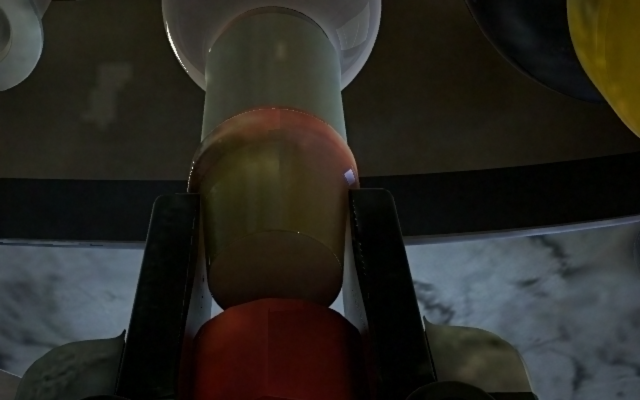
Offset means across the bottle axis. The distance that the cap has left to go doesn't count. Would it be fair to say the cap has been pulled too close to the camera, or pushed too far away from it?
pushed
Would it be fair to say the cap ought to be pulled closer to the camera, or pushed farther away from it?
pulled
